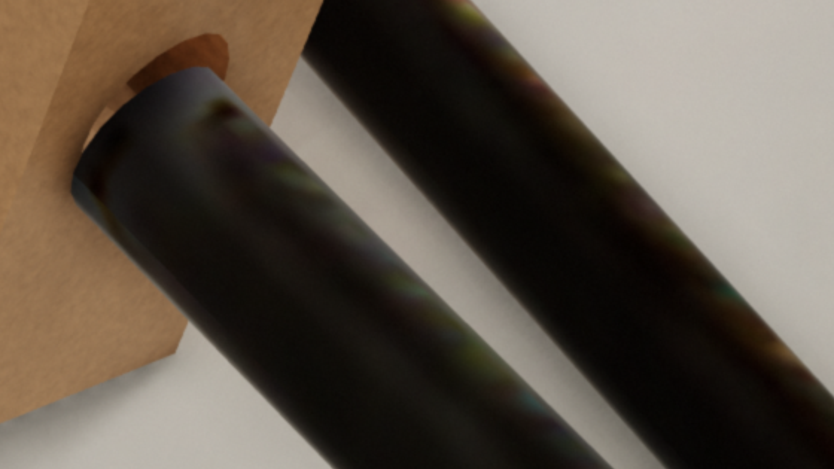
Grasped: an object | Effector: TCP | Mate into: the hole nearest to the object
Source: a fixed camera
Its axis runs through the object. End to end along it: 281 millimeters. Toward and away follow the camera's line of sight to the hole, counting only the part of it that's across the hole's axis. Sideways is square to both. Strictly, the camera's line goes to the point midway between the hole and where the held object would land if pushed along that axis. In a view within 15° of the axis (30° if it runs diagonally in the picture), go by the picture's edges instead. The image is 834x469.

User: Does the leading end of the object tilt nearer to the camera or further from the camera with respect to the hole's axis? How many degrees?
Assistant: 1° further
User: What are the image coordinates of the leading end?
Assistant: x=145, y=137
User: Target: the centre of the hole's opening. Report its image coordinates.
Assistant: x=157, y=109
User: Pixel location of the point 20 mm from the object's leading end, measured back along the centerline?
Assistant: x=273, y=267
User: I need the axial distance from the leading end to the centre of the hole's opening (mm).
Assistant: 1
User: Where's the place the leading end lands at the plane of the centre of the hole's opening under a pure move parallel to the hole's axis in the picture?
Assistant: x=137, y=130
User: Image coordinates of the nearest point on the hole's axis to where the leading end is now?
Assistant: x=164, y=117
